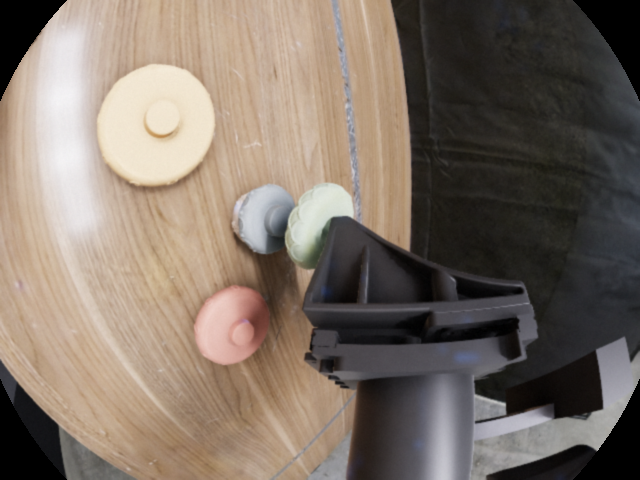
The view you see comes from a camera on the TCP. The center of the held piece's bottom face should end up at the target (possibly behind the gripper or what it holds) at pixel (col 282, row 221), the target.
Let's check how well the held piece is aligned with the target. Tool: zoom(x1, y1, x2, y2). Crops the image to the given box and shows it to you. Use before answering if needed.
zoom(250, 170, 380, 300)
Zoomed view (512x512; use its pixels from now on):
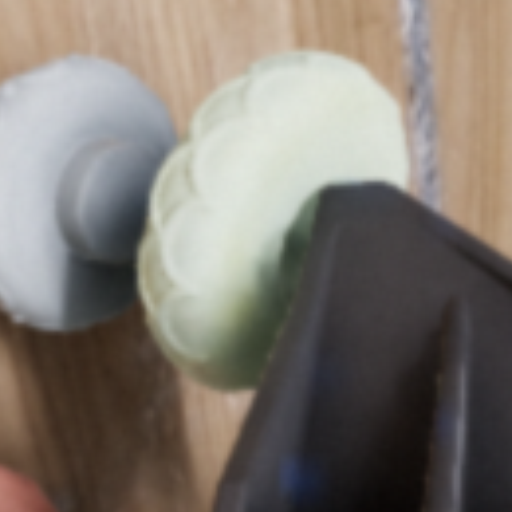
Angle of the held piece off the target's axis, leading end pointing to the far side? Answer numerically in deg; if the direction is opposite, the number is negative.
-4
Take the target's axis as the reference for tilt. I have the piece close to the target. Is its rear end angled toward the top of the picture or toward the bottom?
Bottom
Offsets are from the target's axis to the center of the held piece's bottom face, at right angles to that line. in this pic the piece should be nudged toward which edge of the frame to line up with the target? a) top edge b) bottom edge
b
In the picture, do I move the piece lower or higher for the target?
Move it lower in the picture.
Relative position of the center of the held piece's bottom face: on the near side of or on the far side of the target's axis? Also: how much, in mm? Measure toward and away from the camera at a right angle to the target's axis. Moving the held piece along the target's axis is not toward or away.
far side, 5.4 mm
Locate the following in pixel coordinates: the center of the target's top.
x=129, y=204
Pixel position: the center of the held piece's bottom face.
x=253, y=211
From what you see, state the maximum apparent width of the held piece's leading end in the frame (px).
318 px
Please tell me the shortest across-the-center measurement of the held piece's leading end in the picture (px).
189 px
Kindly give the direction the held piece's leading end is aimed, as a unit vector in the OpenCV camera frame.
[-0.76, -0.37, 0.54]
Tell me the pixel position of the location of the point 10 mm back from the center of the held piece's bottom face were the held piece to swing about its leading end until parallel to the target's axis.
x=293, y=218
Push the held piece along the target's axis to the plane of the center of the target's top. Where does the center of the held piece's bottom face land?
x=149, y=194
